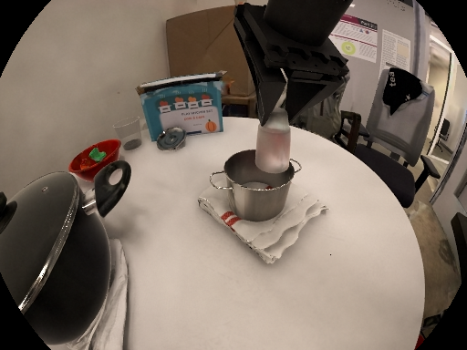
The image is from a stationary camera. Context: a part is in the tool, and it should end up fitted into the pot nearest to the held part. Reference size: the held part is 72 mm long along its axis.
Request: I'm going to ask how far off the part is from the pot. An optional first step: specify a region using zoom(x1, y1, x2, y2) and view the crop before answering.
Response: zoom(220, 40, 380, 200)
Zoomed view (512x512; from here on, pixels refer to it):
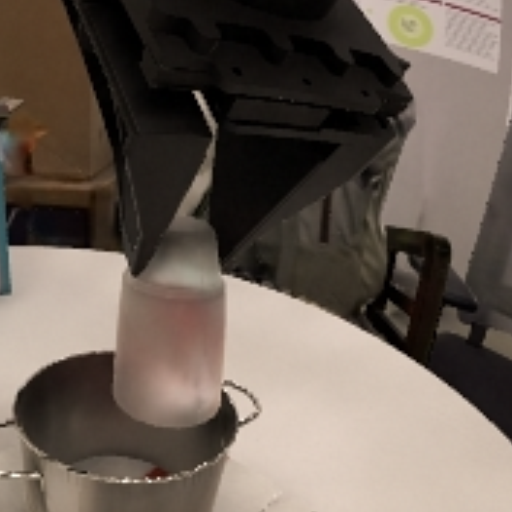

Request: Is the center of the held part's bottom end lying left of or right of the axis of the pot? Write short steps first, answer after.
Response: Lower end at (166, 395), pot at (126, 405)
Gap along the axis ≈ 5.8 mm
Pushed straight in, it lands at (165, 406)
Its miss has a component of 39.1 px right
Scale that way ≈ 2.38 px/mm
Offset = 39.1 / 2.38 = 16.4 mm
=> Right
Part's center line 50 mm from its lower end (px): (180, 283)
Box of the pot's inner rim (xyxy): [17, 353, 233, 477]
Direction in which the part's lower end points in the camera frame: [0.02, 0.78, 0.62]
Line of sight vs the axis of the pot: 57°
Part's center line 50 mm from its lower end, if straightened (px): (178, 281)
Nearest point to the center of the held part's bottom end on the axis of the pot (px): (127, 394)
